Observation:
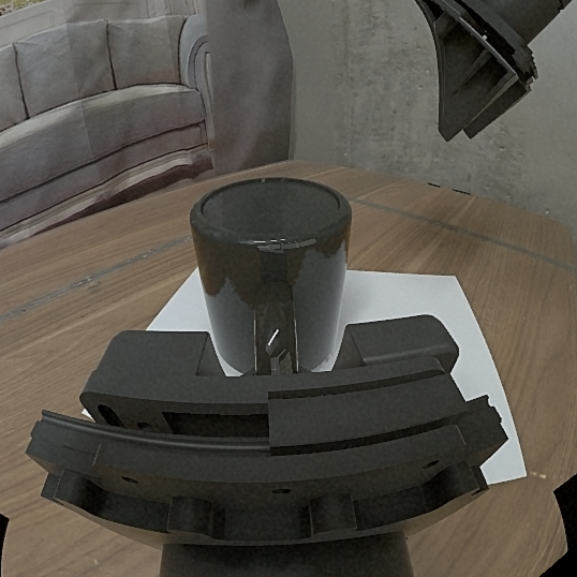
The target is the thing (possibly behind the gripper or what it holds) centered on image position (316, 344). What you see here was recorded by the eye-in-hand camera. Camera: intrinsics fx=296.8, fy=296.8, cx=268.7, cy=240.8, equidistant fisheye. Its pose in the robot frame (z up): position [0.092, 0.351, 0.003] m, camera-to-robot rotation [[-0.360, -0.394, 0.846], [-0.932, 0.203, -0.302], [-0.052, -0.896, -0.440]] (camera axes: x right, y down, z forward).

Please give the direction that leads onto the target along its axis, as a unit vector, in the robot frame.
[0.00, 0.00, -1.00]
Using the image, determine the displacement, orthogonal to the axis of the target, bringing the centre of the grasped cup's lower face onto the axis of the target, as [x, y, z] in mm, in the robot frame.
[-21.3, -24.1, 0.0]
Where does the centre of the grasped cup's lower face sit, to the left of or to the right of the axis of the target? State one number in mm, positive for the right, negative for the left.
-30.9
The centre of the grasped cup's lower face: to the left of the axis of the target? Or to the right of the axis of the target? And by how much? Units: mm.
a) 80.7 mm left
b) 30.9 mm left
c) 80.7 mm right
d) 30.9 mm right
b
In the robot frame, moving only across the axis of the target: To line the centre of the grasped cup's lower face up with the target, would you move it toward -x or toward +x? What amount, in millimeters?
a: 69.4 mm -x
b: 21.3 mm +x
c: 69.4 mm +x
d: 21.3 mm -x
d
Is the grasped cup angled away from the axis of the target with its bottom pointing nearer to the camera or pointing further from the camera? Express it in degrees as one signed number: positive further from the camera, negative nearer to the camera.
4
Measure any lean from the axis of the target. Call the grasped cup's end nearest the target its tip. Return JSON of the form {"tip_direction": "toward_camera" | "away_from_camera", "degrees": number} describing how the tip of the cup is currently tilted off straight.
{"tip_direction": "away_from_camera", "degrees": 4}
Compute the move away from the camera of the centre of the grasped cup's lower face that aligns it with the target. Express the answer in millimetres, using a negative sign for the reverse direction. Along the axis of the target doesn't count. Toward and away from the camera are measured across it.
-9.0
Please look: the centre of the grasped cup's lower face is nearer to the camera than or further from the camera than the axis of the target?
further
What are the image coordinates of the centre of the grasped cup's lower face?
(275, 330)
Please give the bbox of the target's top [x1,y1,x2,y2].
[81, 258, 527, 476]
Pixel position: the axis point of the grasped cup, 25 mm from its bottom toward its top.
(274, 307)
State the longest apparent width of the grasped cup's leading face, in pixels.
121
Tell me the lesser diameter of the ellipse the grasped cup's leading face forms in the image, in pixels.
89
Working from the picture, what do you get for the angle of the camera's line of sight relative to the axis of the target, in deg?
44
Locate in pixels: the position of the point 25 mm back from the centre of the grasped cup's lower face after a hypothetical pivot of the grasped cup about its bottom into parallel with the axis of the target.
(273, 305)
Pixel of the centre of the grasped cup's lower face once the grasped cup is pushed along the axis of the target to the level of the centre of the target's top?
(275, 336)
